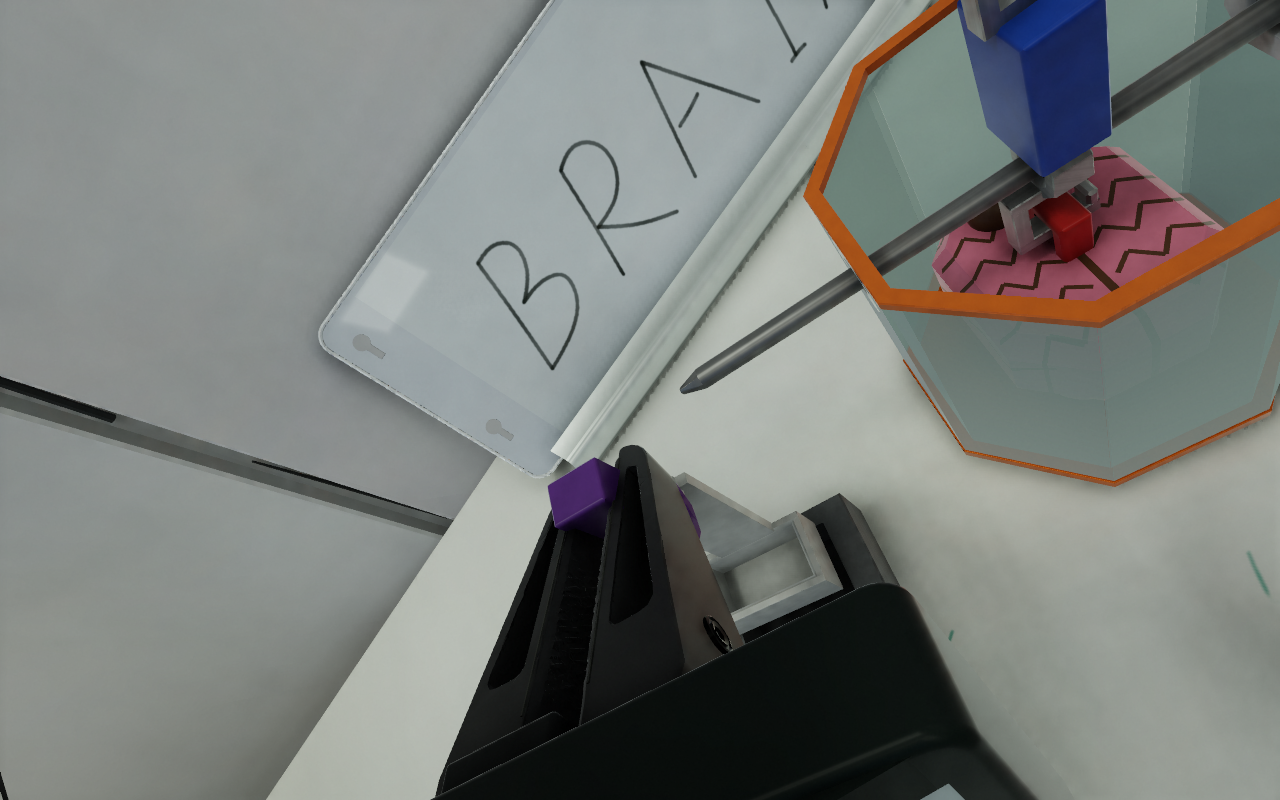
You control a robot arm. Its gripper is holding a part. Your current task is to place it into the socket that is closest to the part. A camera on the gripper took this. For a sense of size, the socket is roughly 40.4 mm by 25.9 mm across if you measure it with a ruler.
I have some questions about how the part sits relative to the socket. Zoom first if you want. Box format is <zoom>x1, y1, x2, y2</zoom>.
<zoom>380, 270, 910, 800</zoom>
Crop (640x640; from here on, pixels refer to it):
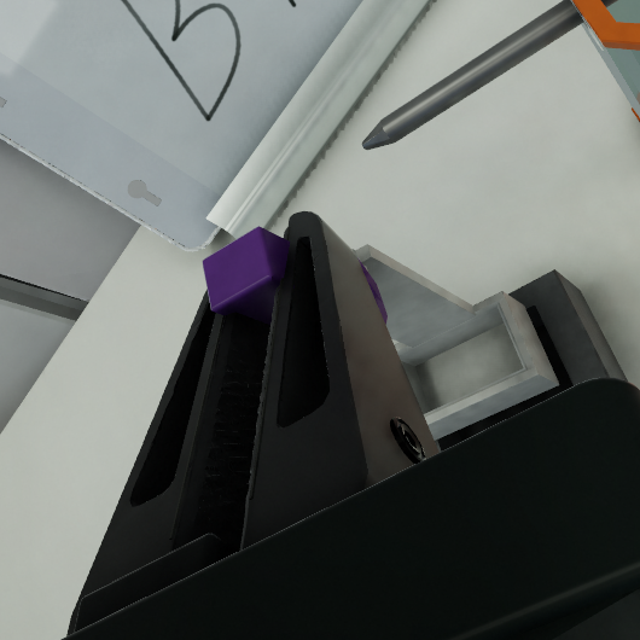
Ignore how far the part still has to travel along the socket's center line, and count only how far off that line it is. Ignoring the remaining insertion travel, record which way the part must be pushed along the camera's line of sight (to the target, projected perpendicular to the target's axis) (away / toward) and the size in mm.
Toward, 2 mm
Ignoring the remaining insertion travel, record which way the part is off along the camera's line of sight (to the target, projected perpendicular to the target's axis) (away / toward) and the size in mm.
Away, 2 mm
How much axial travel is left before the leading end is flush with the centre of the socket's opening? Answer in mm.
3 mm
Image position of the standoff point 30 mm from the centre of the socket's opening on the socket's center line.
[439, 357]
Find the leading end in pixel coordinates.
[478, 372]
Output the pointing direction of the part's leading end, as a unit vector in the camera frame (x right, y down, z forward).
[0.55, 0.37, 0.75]
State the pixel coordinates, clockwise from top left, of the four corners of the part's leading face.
[406, 362], [524, 304], [560, 385], [433, 441]
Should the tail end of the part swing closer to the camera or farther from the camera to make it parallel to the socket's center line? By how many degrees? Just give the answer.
0.8° farther
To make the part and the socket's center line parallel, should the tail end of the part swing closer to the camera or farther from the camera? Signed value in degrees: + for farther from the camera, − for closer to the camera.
+0.8
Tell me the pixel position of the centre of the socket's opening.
[488, 378]
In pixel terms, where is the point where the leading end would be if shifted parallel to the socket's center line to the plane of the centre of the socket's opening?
[483, 374]
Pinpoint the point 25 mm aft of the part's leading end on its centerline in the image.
[438, 355]
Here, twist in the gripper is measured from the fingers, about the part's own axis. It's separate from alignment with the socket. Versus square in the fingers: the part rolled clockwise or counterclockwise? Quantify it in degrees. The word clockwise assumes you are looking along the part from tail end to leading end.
2.4° clockwise
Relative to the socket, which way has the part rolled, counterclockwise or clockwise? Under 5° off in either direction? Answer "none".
none
